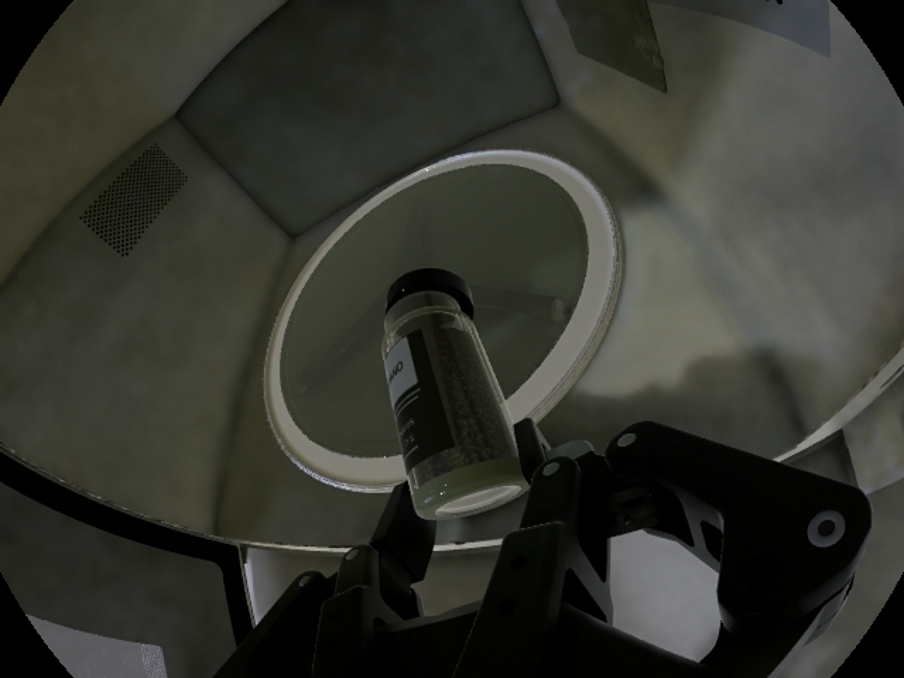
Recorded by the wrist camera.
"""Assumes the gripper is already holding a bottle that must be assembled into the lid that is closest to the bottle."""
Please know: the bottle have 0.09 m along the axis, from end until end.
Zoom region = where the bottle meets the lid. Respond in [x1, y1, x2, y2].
[220, 160, 610, 550]
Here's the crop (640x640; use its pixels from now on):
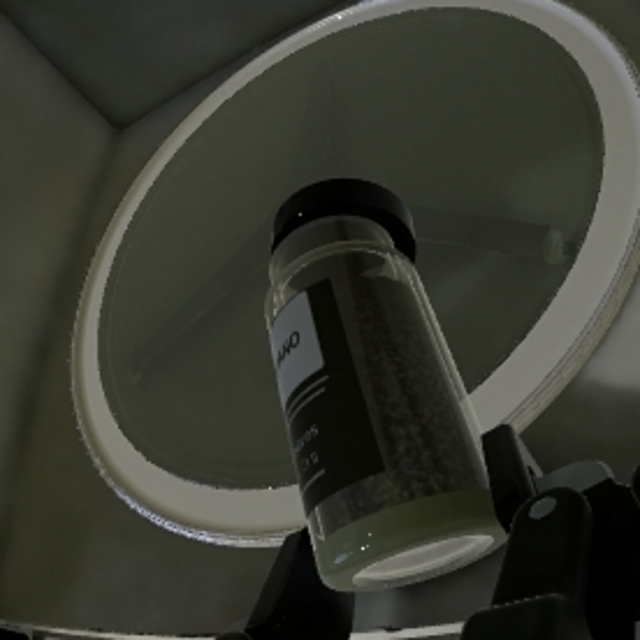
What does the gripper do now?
Swing the bottle's tail end 10.8° left and 2.1° to the far side, pivoting on its leading end. Shift the bottle 3.5 mm right and 3.5 mm to the far side. Then guide it straight in.
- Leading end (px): (332, 263)
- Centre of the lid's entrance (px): (343, 257)
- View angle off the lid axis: 47.4°
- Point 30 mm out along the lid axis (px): (347, 338)
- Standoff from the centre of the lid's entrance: 5.7 mm
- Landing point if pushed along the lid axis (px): (332, 249)
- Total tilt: 11.0°
